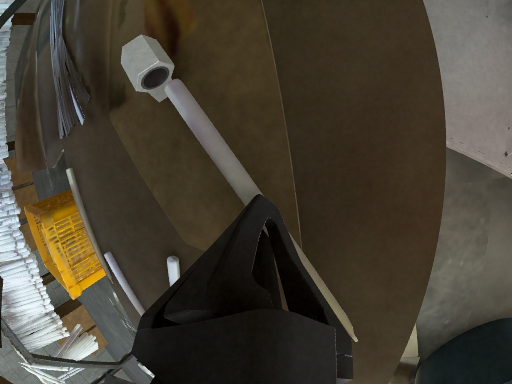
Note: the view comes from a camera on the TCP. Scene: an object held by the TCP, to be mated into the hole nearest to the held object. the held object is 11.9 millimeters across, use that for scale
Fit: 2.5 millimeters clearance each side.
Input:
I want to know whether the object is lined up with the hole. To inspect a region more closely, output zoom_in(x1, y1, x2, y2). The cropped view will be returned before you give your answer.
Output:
zoom_in(110, 20, 240, 150)
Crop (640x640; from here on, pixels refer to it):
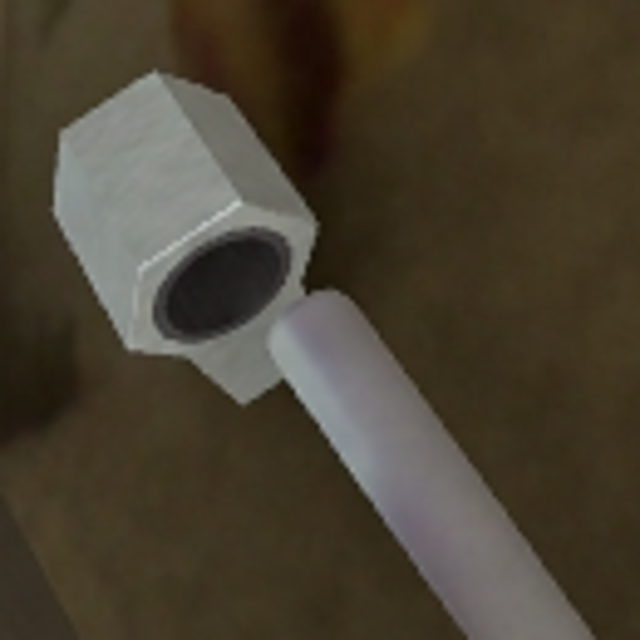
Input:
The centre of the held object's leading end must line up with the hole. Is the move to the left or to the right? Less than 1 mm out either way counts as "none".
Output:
Left
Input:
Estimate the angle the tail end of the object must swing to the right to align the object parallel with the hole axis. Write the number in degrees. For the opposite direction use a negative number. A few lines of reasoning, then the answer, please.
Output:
Leading end at [304, 318]
30 mm back along its center line: [430, 495]
If it were straight, that would be at [425, 498]
The difference has a component of 5.5 px to the right
At about 8.85 px/mm, that's 5.5 / 8.85 = 0.6 mm
Its tail end leans asin(0.6 / 30) = 1° that way, so its leading end points to the left
So: -1
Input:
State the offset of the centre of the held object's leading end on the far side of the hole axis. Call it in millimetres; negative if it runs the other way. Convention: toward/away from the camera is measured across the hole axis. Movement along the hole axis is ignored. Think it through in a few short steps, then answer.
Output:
Leading end at [304, 318], hole at [223, 286]
Gap along the axis ≈ 14.7 mm
Pushed straight in, it lands at [254, 242]
Its miss has a component of 19.0 px nearer to the camera
Scale that way ≈ 4.47 px/mm
Offset = 19.0 / 4.47 = 4.3 mm
So: -4.3
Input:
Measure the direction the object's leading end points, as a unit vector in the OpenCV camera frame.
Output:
[-0.58, -0.81, 0.01]
